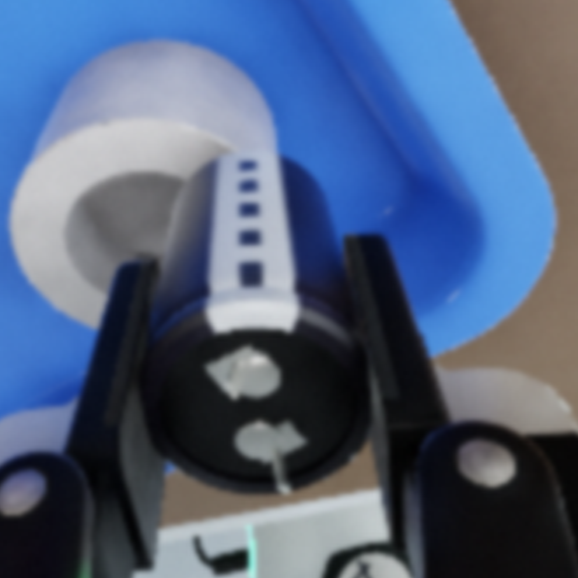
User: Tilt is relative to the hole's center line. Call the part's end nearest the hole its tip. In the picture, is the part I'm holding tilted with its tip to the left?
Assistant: No

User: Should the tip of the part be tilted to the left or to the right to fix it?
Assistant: The tip should be tilted to the left.

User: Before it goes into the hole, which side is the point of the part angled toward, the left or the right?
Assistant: It's angled toward the right.

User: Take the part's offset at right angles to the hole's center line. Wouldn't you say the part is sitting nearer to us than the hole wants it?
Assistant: Yes

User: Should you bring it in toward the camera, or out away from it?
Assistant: Out away from it

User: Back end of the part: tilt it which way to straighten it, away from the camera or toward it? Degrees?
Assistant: Away from the camera, 9.4°

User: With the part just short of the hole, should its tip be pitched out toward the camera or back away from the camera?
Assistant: Out toward the camera

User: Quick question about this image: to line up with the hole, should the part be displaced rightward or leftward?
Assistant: It should be displaced leftward.

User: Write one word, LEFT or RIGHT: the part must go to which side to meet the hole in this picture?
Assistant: LEFT
